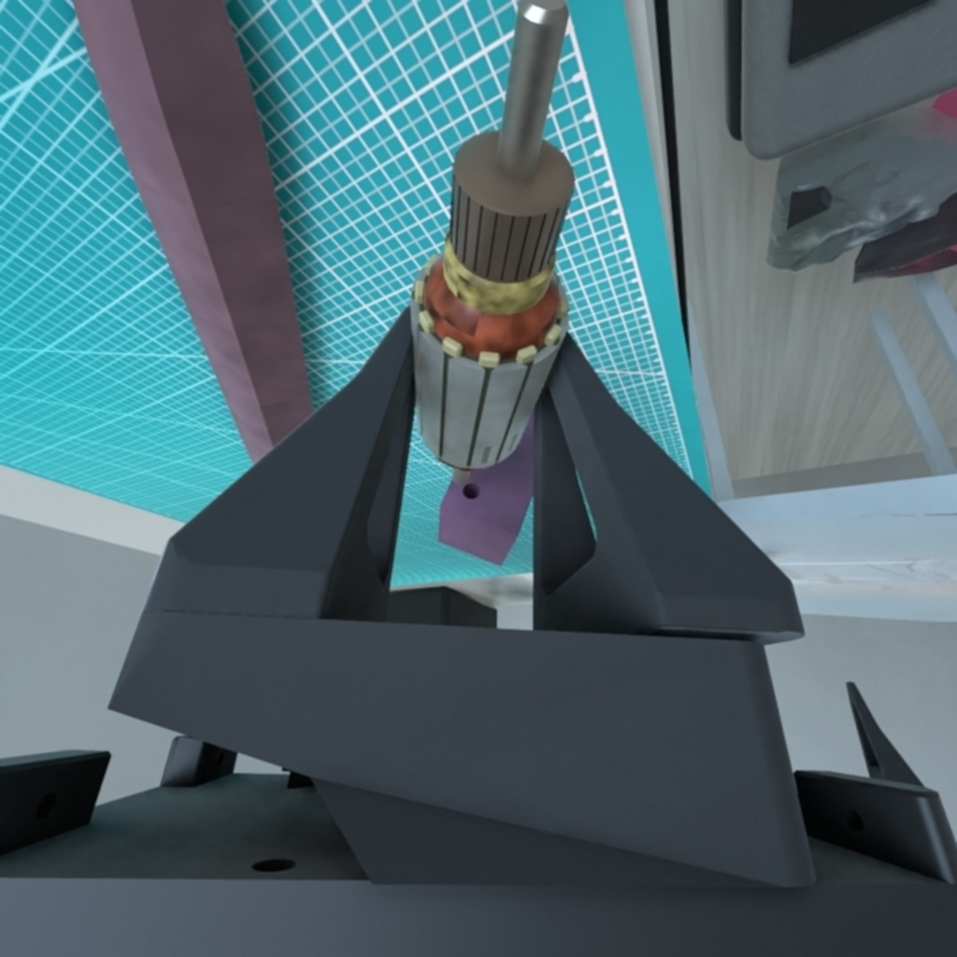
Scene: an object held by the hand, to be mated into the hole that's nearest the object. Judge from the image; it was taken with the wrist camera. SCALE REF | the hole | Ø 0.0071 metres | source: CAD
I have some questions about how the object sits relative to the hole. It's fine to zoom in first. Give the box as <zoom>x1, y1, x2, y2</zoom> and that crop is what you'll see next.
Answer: <zoom>410, 430, 510, 530</zoom>
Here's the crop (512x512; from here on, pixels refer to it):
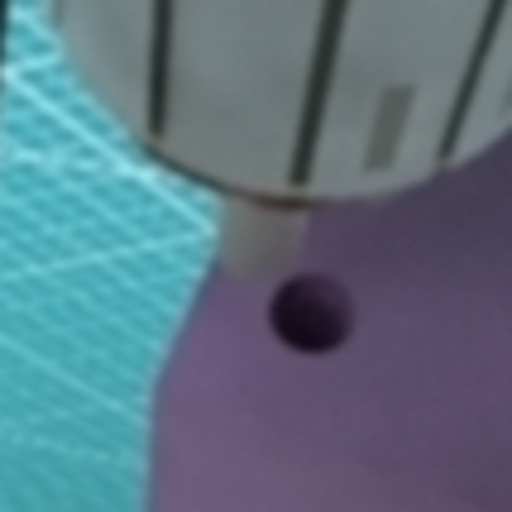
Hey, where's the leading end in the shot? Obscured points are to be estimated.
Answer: [255, 246]
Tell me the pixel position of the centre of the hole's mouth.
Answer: [312, 313]
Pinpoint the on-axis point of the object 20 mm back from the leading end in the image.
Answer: [274, 142]
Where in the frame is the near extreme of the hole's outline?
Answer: [305, 354]
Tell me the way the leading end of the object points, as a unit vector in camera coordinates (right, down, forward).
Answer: [-0.10, 0.35, 0.93]
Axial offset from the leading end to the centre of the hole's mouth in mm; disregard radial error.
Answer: 11.9 mm
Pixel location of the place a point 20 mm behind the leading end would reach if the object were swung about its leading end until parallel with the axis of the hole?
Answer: [272, 124]
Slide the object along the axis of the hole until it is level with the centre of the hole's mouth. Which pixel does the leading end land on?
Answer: [247, 307]
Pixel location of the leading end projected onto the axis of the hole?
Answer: [324, 252]
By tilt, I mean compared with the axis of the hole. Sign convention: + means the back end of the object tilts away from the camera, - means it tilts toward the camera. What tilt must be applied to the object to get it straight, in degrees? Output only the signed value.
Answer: +4
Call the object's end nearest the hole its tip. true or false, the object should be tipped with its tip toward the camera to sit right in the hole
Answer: true
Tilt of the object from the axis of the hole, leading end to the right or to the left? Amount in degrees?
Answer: 1° left
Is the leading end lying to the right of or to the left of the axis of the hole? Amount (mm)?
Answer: 5.3 mm left
